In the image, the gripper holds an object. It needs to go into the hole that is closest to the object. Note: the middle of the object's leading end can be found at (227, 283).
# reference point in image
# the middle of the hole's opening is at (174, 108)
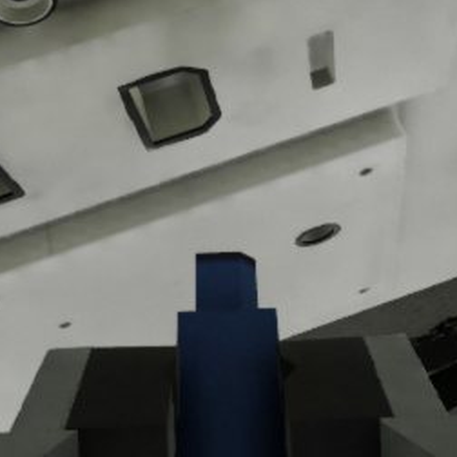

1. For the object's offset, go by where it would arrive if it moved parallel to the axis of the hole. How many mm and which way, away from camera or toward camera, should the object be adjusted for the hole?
4 mm away from the camera.

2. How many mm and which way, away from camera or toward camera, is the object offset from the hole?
4 mm toward the camera.

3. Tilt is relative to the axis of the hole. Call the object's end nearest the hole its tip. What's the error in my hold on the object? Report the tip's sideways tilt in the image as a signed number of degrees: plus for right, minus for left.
13.7°

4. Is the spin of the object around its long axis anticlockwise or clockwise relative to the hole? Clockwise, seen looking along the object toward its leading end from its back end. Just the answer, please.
clockwise

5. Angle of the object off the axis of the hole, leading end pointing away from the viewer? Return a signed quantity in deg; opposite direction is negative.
9.9

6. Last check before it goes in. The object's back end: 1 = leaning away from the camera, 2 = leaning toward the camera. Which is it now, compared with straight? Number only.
2

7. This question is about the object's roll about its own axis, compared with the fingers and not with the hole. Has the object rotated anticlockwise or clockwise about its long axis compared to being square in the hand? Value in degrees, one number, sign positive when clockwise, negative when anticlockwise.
0.1

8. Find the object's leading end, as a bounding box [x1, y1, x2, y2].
[196, 251, 255, 312]

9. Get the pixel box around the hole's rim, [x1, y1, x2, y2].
[129, 72, 212, 144]

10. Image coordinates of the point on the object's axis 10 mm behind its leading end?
(229, 357)

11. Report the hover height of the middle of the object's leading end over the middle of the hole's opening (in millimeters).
33

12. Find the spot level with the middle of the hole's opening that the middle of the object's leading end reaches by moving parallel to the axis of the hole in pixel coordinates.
(172, 94)
